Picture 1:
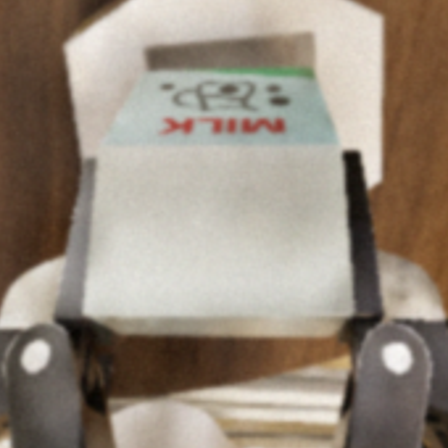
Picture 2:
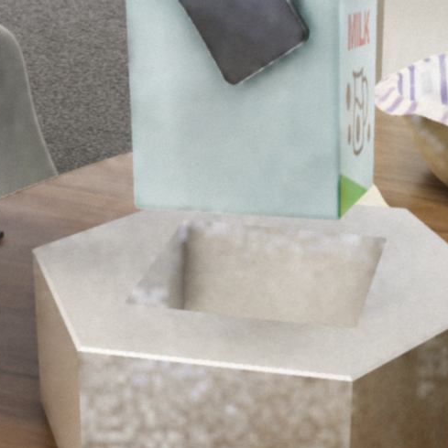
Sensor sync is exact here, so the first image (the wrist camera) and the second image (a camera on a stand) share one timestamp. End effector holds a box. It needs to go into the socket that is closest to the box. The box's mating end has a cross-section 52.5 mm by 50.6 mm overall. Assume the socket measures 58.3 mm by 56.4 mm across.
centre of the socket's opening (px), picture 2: (262, 269)
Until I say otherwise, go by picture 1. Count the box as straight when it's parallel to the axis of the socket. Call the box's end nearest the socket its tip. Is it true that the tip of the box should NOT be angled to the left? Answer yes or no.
no
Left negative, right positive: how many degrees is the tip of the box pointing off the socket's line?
10°
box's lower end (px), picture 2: (259, 201)
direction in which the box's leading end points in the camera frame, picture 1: [0.03, -0.33, 0.94]
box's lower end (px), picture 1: (230, 143)
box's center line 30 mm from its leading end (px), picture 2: (258, 81)
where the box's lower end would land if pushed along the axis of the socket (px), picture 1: (224, 125)
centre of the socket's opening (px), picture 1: (235, 118)
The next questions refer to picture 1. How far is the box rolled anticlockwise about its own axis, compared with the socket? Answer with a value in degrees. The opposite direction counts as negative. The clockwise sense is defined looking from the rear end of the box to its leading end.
-1
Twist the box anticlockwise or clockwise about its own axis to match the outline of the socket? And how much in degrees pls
anticlockwise, 1°
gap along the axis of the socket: 16.8 mm
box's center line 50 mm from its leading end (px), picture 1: (222, 237)
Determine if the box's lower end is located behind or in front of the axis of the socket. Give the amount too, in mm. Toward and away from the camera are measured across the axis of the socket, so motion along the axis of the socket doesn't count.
behind, 0.7 mm
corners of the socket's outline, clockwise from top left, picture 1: (141, 46), (314, 30), (318, 181), (159, 202)
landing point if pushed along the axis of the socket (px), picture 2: (258, 262)
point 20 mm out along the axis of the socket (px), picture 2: (263, 195)
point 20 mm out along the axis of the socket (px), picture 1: (244, 139)
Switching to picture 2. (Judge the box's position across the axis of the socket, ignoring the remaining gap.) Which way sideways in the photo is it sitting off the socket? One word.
left
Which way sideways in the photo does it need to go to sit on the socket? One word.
right
